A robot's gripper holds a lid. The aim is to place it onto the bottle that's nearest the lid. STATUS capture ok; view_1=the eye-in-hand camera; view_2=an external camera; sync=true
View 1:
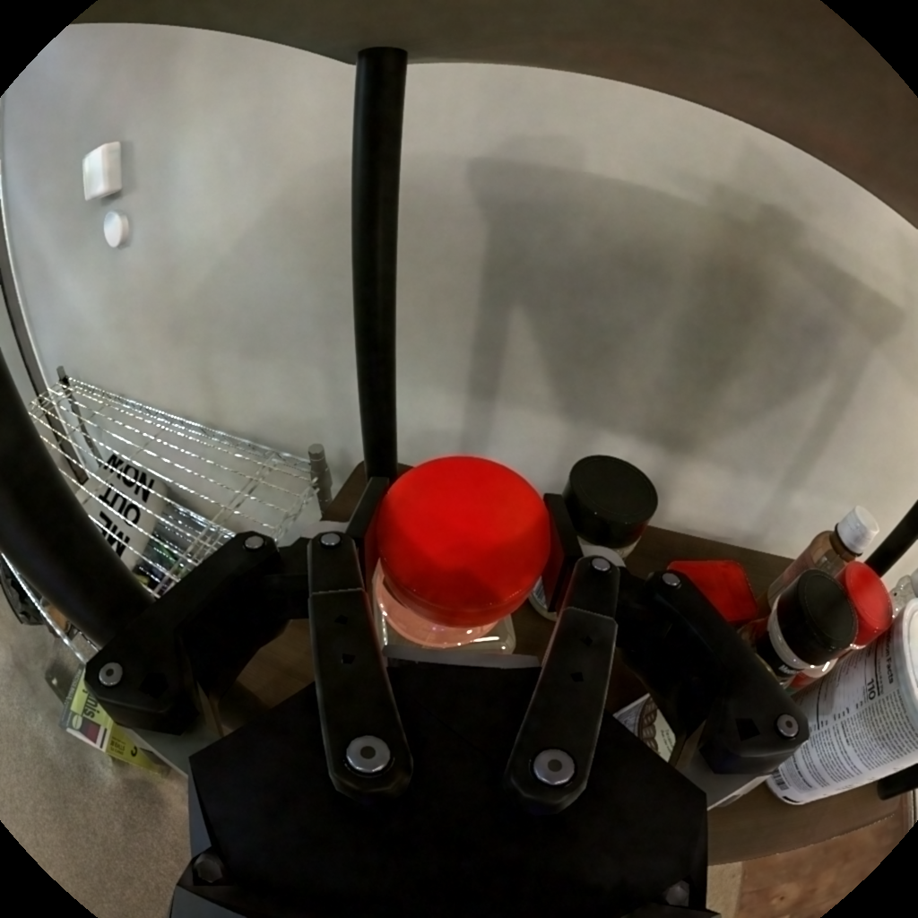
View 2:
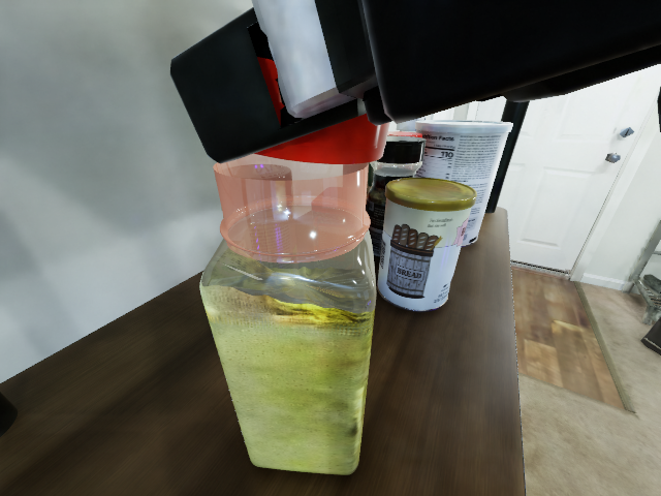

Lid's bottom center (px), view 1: (461, 551)
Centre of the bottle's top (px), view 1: (442, 585)
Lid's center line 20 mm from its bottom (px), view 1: (466, 522)
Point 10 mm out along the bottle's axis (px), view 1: (443, 571)
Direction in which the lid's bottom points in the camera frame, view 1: [-0.07, 0.64, 0.76]
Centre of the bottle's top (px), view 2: (296, 215)
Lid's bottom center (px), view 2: (299, 140)
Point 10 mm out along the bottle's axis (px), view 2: (294, 188)
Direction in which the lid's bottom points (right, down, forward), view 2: [-0.14, 0.84, 0.52]
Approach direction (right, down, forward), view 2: [0.00, 0.88, 0.48]
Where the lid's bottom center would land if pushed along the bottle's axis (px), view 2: (303, 210)
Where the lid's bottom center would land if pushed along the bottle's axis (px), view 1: (455, 587)
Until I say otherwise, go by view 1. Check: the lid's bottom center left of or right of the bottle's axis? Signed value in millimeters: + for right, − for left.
5.3
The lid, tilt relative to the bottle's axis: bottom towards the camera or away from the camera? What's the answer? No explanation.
Away
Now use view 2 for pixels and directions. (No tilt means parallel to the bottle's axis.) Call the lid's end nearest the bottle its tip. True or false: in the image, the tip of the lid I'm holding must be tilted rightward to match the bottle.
True
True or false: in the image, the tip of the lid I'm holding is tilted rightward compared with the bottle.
False
